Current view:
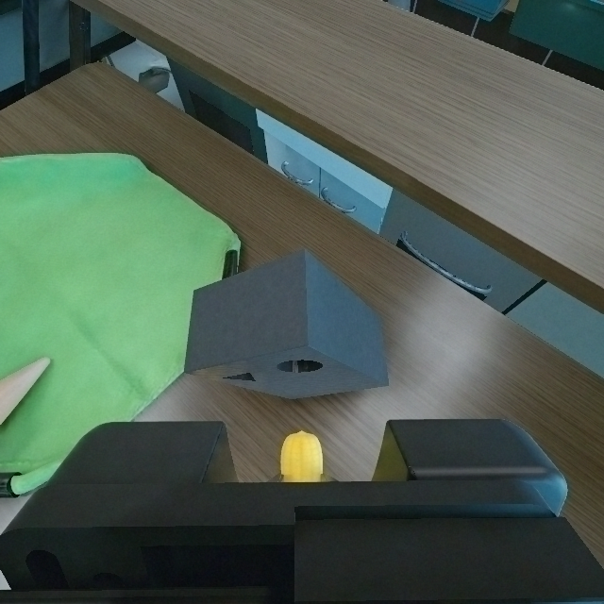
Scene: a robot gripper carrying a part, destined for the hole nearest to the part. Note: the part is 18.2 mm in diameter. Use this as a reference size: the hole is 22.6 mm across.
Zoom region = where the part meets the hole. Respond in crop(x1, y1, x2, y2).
crop(150, 290, 380, 520)
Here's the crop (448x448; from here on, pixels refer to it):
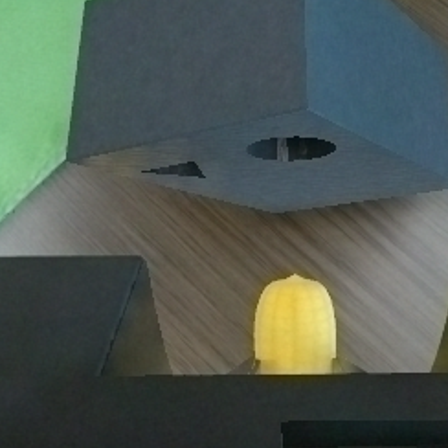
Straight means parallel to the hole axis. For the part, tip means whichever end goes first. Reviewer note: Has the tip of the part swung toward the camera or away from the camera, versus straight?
The tip has swung 12° toward the camera.
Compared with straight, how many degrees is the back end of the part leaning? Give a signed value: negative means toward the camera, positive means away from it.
+12°
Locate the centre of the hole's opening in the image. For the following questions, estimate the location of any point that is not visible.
(291, 149)
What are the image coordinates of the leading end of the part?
(294, 273)
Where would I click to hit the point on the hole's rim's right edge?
(336, 148)
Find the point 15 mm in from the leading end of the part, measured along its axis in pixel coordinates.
(295, 345)
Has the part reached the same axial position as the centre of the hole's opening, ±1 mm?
No
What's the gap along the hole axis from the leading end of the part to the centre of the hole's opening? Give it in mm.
29.5 mm
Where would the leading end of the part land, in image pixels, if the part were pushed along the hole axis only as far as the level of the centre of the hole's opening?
(291, 146)
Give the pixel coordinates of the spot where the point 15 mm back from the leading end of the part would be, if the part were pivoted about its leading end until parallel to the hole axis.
(296, 347)
